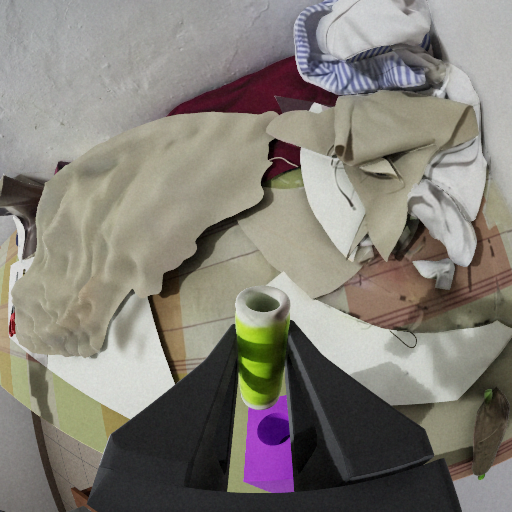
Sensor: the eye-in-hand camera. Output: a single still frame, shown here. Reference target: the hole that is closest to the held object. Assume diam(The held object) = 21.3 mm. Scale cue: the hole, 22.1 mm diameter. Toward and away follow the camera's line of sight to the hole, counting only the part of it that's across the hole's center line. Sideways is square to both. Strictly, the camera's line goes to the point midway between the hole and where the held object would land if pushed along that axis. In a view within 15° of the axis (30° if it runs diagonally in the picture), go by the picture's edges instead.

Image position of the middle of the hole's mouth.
(274, 428)
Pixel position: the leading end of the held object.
(260, 394)
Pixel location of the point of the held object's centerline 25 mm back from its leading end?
(261, 367)
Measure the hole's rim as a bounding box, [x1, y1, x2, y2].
[257, 412, 293, 445]
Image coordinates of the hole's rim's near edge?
(285, 441)
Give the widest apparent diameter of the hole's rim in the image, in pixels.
38
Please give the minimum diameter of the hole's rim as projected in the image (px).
31
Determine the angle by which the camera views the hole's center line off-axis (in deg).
29
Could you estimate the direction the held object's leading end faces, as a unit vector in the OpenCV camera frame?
[-0.01, 0.89, 0.45]
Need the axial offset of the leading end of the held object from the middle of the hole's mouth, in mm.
24.6
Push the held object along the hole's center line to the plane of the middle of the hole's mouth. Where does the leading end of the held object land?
(275, 413)
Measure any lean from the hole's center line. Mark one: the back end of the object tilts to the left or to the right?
right
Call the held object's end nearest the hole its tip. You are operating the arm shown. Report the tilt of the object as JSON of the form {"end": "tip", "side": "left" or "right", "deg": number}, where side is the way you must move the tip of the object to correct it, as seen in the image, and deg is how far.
{"end": "tip", "side": "right", "deg": 19}
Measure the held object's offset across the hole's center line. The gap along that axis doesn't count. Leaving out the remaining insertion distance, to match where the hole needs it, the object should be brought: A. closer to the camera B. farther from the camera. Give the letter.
A
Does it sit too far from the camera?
Yes.
